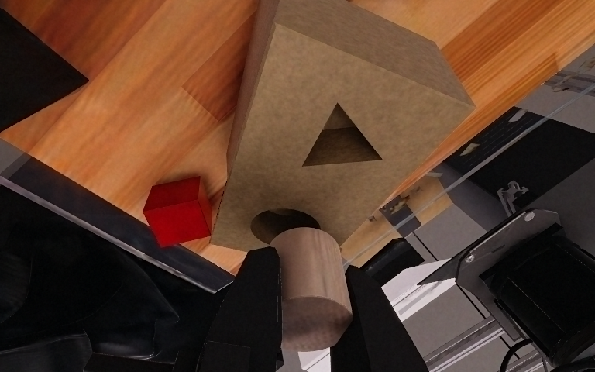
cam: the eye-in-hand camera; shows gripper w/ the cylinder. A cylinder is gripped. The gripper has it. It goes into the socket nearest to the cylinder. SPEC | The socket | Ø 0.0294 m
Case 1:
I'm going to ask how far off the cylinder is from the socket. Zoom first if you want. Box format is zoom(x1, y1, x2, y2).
zoom(240, 152, 460, 372)
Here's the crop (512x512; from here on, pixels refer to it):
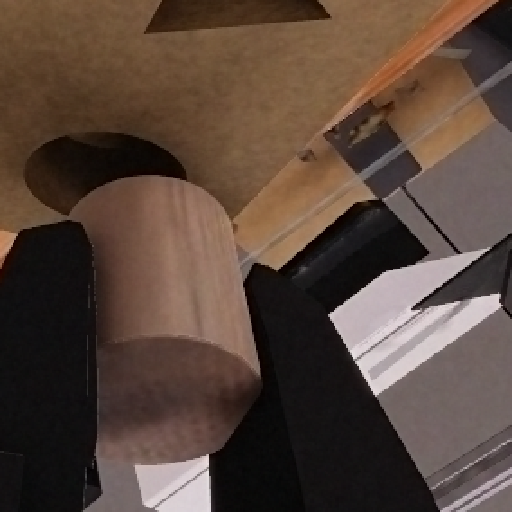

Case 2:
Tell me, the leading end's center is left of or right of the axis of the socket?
Right

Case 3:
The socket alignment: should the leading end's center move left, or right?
Left

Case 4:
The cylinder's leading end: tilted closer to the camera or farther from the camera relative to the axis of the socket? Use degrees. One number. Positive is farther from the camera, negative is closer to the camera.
16

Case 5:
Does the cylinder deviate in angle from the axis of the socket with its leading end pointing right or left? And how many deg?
3 degrees left

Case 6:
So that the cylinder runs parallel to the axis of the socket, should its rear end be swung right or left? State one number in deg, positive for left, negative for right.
3
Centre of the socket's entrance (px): (105, 181)
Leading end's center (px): (147, 239)
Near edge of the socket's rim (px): (106, 132)
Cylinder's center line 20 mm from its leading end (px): (152, 341)
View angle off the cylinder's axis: 45 degrees
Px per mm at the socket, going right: 5.6
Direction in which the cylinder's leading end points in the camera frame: [-0.02, -0.53, 0.85]
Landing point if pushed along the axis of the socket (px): (149, 182)
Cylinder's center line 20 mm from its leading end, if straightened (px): (142, 360)
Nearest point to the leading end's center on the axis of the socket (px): (100, 238)
